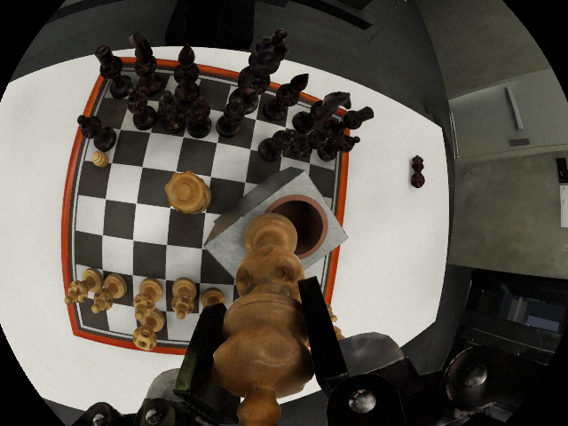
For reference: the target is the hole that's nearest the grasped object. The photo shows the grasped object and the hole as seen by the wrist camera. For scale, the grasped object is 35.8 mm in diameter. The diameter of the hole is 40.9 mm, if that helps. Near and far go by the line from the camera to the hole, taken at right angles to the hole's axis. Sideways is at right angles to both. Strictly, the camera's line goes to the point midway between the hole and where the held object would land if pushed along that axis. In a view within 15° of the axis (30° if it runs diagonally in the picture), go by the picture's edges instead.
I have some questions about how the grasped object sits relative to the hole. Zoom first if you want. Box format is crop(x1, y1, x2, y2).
crop(130, 136, 420, 426)
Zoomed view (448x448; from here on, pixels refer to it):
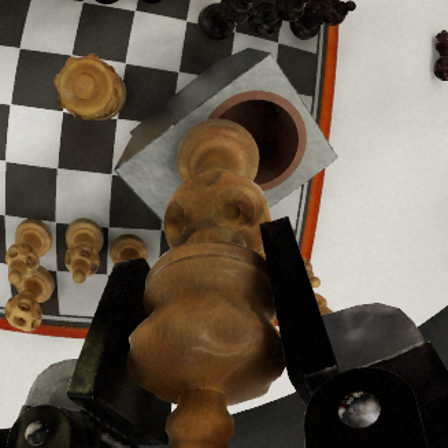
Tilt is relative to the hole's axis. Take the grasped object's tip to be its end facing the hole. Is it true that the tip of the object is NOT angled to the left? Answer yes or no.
yes
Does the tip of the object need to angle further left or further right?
Further left
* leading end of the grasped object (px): (217, 157)
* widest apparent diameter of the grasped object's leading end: 81 px
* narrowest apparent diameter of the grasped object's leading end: 75 px
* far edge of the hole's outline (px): (269, 181)
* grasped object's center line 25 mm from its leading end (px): (218, 182)
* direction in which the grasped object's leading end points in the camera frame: [-0.07, -0.26, 0.96]
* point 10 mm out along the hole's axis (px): (259, 152)
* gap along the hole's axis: 2.5 mm
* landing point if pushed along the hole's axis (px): (217, 155)
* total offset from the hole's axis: 17.6 mm
